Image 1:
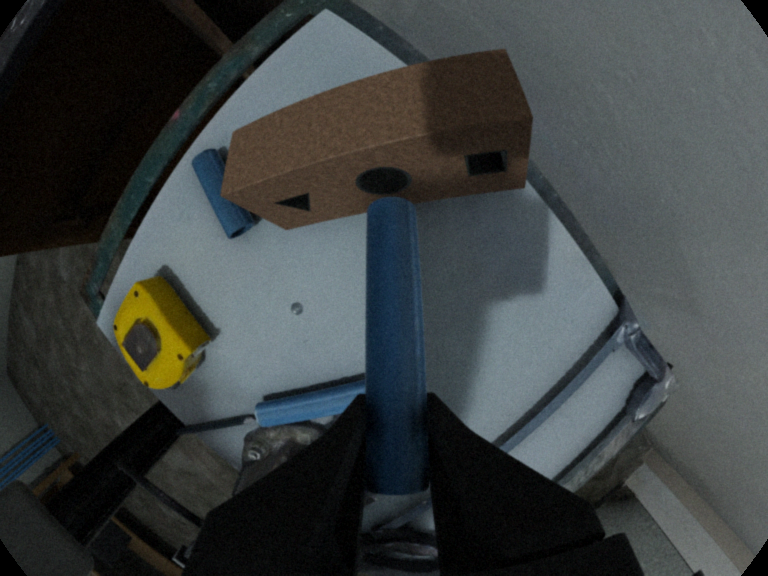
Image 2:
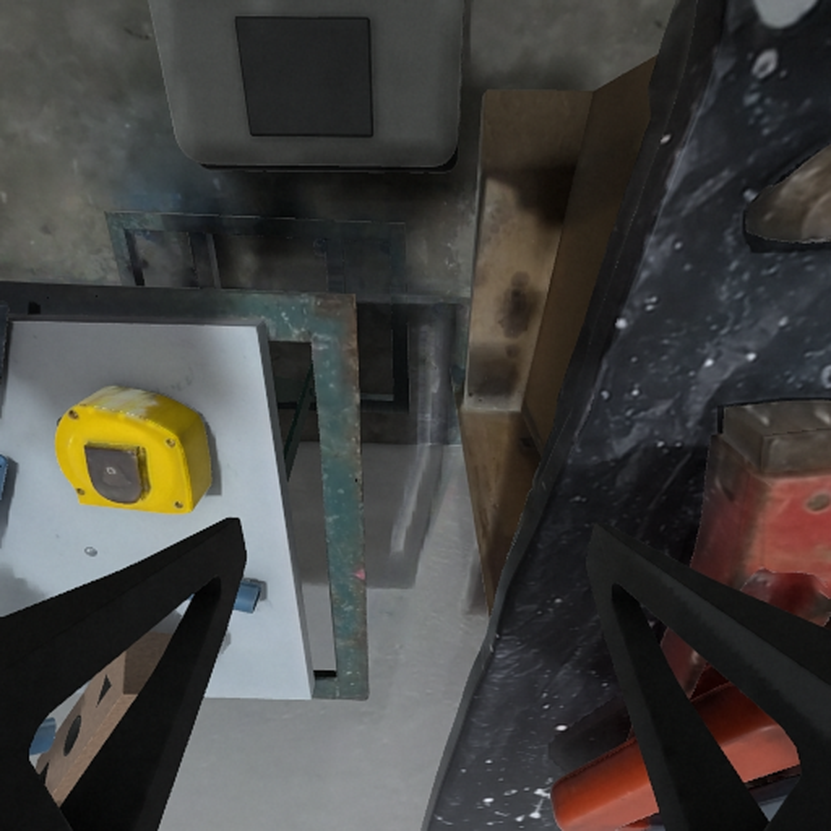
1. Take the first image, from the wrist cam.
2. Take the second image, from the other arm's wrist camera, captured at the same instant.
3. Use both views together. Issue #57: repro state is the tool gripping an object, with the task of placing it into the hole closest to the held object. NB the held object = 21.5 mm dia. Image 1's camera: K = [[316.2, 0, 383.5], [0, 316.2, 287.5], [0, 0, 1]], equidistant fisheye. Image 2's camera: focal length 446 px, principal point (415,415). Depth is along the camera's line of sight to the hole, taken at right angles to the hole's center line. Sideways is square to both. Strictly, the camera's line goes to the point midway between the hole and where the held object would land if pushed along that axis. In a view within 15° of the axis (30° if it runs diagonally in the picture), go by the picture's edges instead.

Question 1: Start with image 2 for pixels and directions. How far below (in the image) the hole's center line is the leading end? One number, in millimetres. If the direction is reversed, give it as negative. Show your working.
Leading end at (49,734), hole at (72,735)
Gap along the axis ≈ 14.3 mm
Pushed straight in, it lands at (71,733)
Its miss has a component of 1.4 px up in the image
Scale that way ≈ 1.72 px/mm
Offset = 1.4 / 1.72 = 0.8 mm
Answer: -0.8
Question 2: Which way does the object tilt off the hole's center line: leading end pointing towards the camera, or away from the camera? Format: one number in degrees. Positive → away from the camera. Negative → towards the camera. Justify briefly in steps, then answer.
If it were straight, the object would be seen about 76° from end-on
It's seen about 71° from end-on
Its tail end leans 76 - 71 = 5° towards the camera, so its leading end points away from the camera
Answer: 5
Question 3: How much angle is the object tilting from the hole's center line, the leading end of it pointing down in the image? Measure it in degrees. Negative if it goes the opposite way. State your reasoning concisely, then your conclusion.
Leading end at (49,734)
10 mm back along its center line: (32,737)
If it were straight, that would be at (33,734)
The difference has a component of 3.5 px down in the image
At about 1.82 px/mm, that's 3.5 / 1.82 = 1.9 mm
Its tail end leans asin(1.9 / 10) = 11° that way, so its leading end points up in the image
Answer: -11
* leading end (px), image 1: (391,211)
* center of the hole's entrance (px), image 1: (383,181)
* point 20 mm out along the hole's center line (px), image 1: (385,222)
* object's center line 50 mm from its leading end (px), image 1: (394,321)
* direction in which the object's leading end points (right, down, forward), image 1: [-0.01, -0.92, 0.38]
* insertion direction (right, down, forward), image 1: [-0.04, -0.98, 0.18]
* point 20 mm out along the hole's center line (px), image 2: (41,735)
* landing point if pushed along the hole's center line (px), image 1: (389,183)
